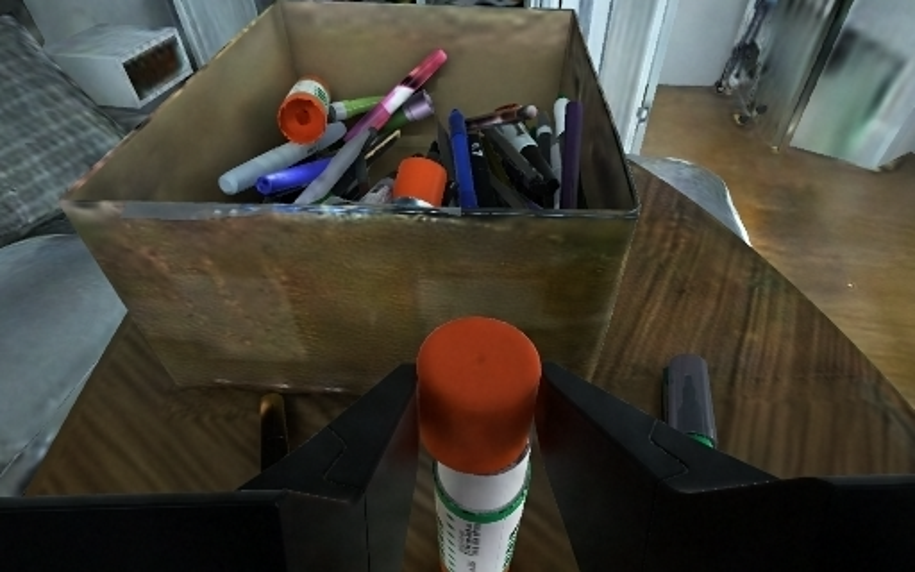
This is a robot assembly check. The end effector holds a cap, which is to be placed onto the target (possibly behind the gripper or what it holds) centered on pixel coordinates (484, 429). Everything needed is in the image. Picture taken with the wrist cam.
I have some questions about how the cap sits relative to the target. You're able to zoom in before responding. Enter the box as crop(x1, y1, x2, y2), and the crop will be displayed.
crop(350, 330, 580, 560)
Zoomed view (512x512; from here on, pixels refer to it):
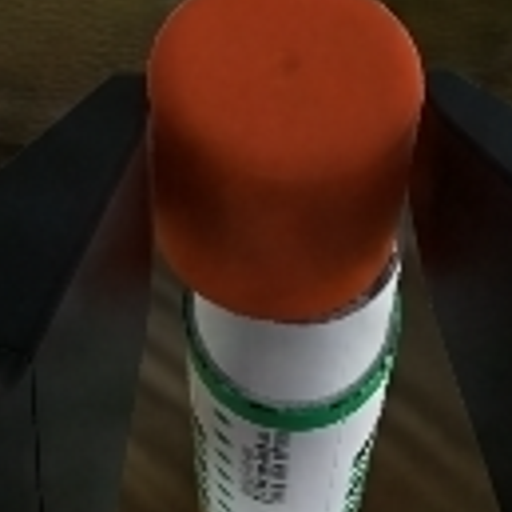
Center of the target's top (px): (297, 220)
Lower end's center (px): (275, 205)
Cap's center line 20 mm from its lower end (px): (284, 84)
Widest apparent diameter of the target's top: 216 px
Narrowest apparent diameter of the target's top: 196 px
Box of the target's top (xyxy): [190, 127, 405, 326]
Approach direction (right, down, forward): [0.00, 0.71, 0.71]
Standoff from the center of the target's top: 2.6 mm
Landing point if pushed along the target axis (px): (274, 217)
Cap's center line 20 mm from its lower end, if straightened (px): (280, 93)
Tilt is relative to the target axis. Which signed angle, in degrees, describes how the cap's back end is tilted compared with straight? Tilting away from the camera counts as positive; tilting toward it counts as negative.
+3.2°
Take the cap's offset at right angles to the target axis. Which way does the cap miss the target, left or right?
left
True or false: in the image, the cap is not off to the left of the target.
False
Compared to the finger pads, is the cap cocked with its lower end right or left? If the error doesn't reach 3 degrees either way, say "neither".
neither
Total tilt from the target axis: 3.3 degrees
